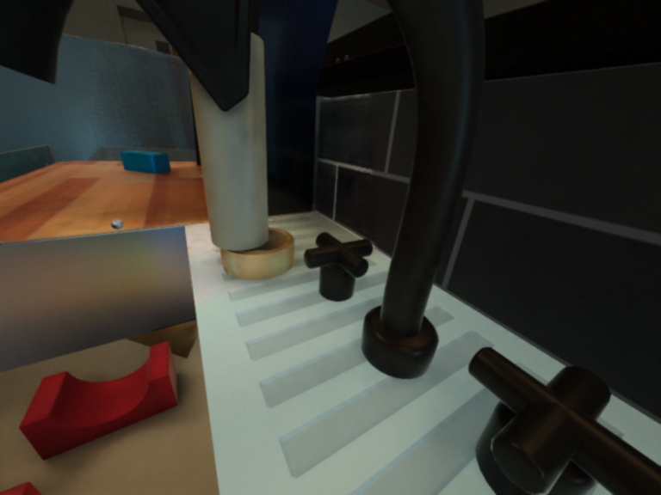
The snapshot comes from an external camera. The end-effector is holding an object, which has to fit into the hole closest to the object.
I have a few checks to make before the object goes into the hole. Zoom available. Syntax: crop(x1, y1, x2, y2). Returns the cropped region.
crop(140, 60, 360, 280)
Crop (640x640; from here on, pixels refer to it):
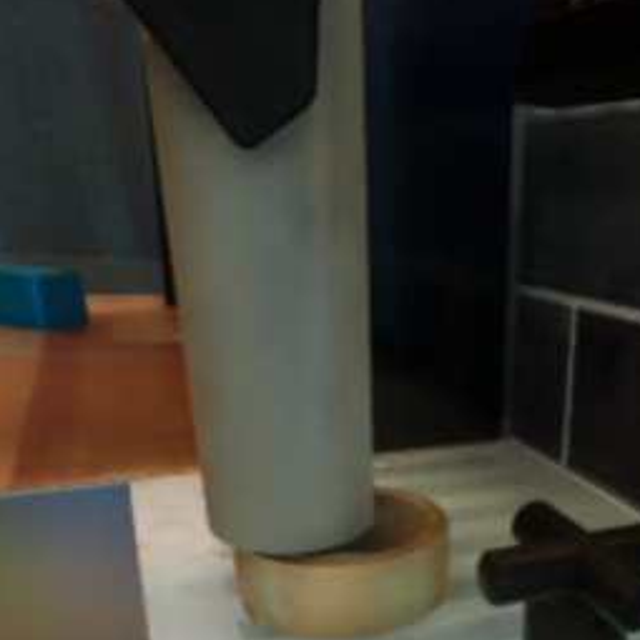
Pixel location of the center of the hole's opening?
[344, 520]
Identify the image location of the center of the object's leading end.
[294, 520]
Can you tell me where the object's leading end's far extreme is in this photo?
[293, 491]
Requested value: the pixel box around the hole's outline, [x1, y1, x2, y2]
[255, 491, 428, 557]
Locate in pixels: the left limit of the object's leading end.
[208, 524]
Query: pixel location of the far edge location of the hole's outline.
[339, 490]
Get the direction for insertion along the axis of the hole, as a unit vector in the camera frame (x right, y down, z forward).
[-0.07, 0.90, 0.42]
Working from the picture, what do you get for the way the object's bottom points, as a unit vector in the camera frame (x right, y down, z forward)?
[-0.09, 0.89, 0.44]
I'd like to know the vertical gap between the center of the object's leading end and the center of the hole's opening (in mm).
1.4
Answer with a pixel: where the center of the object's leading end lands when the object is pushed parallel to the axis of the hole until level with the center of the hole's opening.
[294, 527]
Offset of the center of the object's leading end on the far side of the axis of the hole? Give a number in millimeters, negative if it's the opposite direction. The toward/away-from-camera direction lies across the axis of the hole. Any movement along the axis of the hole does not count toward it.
-1.8
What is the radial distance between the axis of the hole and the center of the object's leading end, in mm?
9.3
